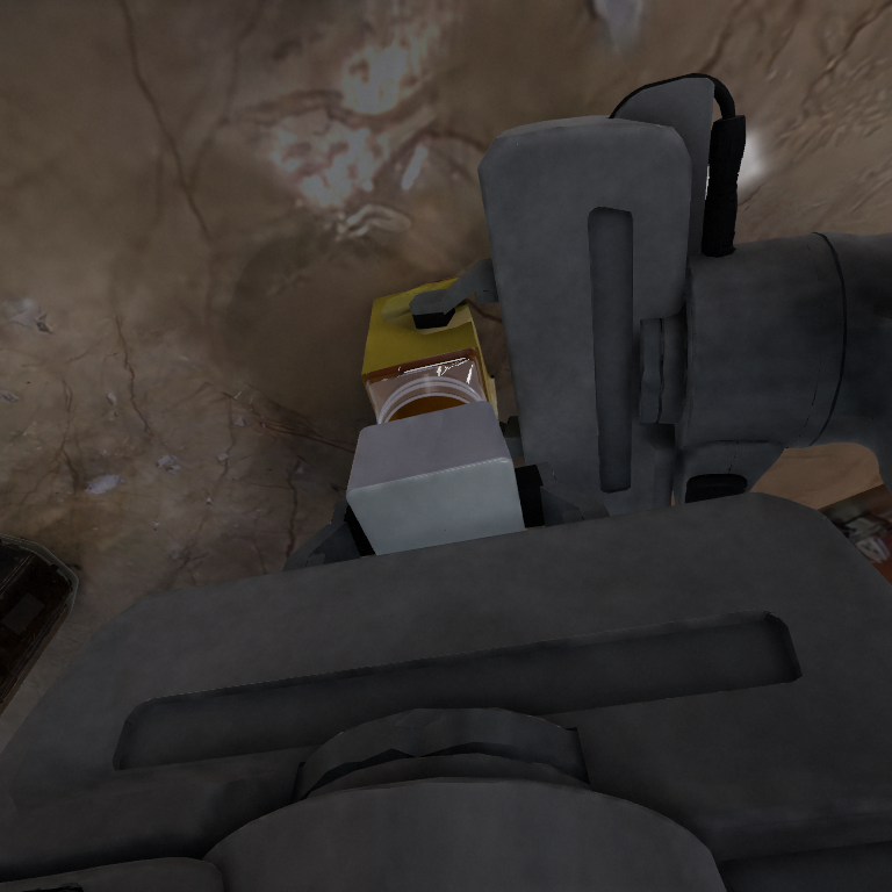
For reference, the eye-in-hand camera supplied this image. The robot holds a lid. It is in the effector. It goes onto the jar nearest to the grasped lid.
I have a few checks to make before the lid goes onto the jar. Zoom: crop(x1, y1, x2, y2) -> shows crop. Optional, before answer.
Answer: crop(310, 330, 550, 570)
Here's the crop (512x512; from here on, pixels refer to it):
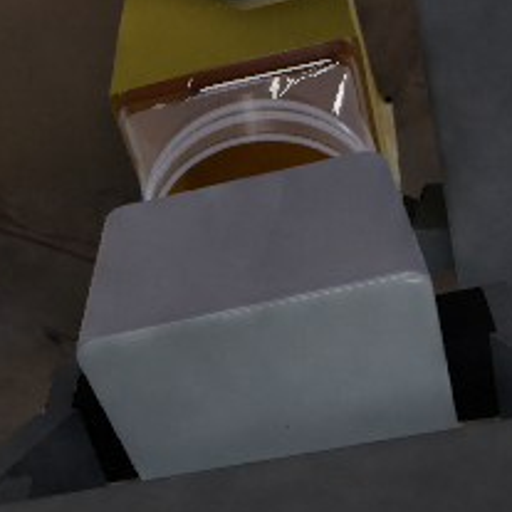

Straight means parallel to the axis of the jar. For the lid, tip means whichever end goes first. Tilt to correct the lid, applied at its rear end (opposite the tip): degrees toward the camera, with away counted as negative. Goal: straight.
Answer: 5°

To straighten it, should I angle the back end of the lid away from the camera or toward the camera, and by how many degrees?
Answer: Toward the camera, 5 degrees
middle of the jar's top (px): [267, 239]
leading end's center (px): [274, 283]
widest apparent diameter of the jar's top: 237 px
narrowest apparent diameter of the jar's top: 194 px
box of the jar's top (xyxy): [147, 136, 384, 330]
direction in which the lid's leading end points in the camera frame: [-0.07, -0.64, 0.76]
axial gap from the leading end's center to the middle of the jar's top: 15.2 mm
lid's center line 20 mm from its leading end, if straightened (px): [280, 353]
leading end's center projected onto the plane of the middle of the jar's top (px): [269, 237]
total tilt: 5°
